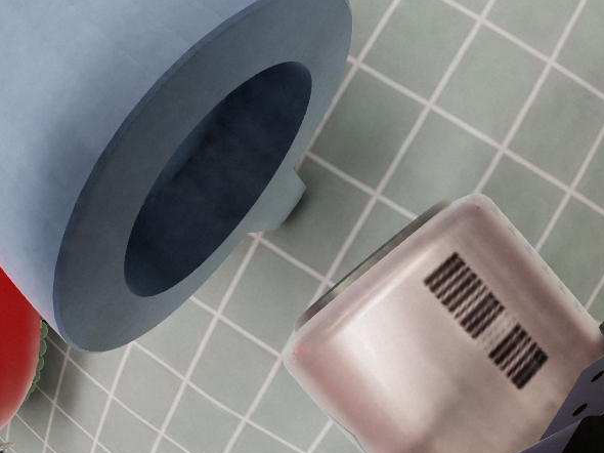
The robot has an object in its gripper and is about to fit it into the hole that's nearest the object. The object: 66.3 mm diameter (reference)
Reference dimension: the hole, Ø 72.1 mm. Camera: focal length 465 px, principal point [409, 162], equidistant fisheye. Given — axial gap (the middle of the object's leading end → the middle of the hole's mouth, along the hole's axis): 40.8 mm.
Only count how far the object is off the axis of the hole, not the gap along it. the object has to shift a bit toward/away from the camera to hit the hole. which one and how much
toward, 3.8 mm
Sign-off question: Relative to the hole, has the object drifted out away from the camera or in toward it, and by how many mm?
Out away from the camera, 3.8 mm
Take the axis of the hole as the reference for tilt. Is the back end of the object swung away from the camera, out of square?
No
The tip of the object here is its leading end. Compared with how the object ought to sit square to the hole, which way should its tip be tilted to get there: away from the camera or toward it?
Toward it
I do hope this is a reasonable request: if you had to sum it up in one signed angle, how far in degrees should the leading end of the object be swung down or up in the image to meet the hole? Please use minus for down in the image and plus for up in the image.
-15°
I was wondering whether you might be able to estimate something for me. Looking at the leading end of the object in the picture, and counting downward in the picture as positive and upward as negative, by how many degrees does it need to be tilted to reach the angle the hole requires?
+15°
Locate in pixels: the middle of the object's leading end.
[370, 262]
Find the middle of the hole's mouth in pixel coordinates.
[226, 185]
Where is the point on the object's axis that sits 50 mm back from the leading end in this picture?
[496, 404]
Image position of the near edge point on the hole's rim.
[175, 150]
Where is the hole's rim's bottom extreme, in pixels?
[148, 296]
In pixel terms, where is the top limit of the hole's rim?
[311, 76]
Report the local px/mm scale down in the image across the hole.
3.9
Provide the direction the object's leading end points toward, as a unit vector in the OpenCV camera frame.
[-0.65, -0.75, 0.15]
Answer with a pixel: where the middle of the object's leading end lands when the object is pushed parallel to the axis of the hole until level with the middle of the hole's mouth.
[243, 169]
